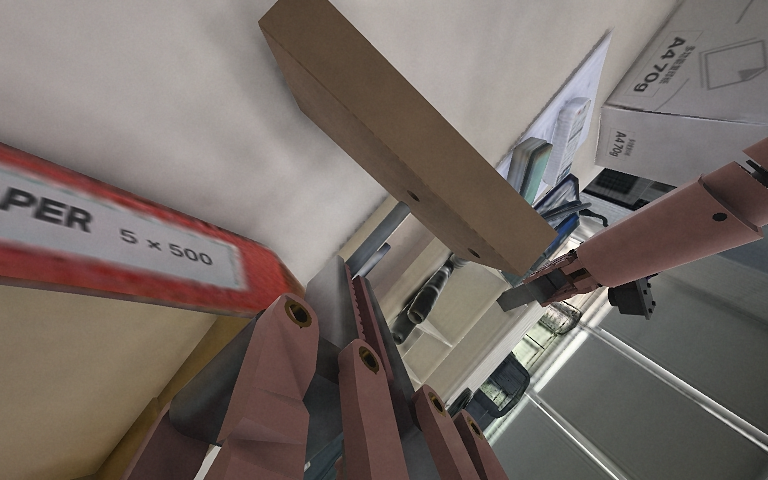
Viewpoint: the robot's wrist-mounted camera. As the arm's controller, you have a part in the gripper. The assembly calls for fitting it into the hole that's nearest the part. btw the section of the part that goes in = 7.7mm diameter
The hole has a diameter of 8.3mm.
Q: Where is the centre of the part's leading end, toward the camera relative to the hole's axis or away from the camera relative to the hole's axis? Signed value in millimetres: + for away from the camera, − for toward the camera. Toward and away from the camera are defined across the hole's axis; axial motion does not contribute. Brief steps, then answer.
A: Leading end at (405, 205), hole at (413, 195)
Gap along the axis ≈ 6.2 mm
Pushed straight in, it lands at (414, 196)
Its miss has a component of 0.2 px toward the camera
Scale that way ≈ 0.48 px/mm
Offset = 0.2 / 0.48 = 0.4 mm
Answer: -0.4

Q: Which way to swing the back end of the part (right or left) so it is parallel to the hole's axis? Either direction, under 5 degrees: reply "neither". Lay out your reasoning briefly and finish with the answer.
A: Leading end at (405, 205)
30 mm back along its center line: (365, 250)
If it were straight, that would be at (365, 250)
The difference has a component of 0.4 px right
At about 2.04 px/mm, that's 0.4 / 2.04 = 0.2 mm
Its back end leans asin(0.2 / 30) = 0° that way
Answer: neither
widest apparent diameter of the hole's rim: 17 px
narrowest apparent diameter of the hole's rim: 4 px
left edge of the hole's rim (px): (407, 190)
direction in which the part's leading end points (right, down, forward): [0.66, -0.75, 0.11]
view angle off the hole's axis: 76 degrees
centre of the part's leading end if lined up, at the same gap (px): (405, 205)
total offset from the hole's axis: 0.5 mm
